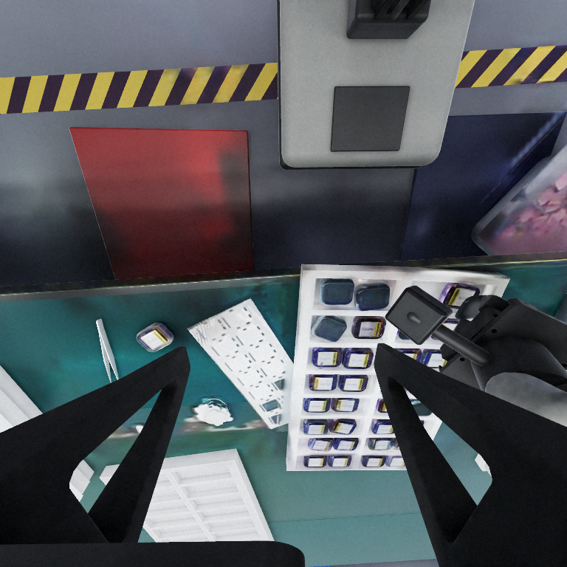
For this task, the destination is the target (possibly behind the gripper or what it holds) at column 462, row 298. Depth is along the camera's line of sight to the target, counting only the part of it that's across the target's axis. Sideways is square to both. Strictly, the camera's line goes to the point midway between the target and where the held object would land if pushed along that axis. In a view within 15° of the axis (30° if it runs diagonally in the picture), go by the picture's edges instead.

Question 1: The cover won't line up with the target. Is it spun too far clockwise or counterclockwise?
It's spun 8° too far counterclockwise.
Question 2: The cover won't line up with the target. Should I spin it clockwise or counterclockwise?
Spin it 8° clockwise.
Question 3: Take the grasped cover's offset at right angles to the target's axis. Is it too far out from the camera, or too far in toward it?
Too far in toward the camera, 3 mm.
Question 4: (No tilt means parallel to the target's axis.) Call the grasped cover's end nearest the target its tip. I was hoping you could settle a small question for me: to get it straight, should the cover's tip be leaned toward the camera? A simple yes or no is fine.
No
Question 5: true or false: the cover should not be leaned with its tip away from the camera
false
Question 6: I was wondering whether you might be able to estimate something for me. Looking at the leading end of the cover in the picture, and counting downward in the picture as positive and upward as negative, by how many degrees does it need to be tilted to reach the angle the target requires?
+5°
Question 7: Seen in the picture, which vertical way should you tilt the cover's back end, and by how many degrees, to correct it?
Up, 5°
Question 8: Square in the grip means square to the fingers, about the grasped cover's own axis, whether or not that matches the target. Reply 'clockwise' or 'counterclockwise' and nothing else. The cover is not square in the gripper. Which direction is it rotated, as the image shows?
counterclockwise
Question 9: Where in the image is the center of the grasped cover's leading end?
(475, 307)
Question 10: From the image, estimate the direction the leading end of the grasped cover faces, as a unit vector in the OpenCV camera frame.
[-0.14, -0.57, 0.81]
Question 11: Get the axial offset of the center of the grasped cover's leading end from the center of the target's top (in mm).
27
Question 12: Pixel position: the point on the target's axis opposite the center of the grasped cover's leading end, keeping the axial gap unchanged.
(476, 308)
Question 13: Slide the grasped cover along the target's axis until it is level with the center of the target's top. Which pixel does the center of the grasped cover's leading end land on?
(460, 297)
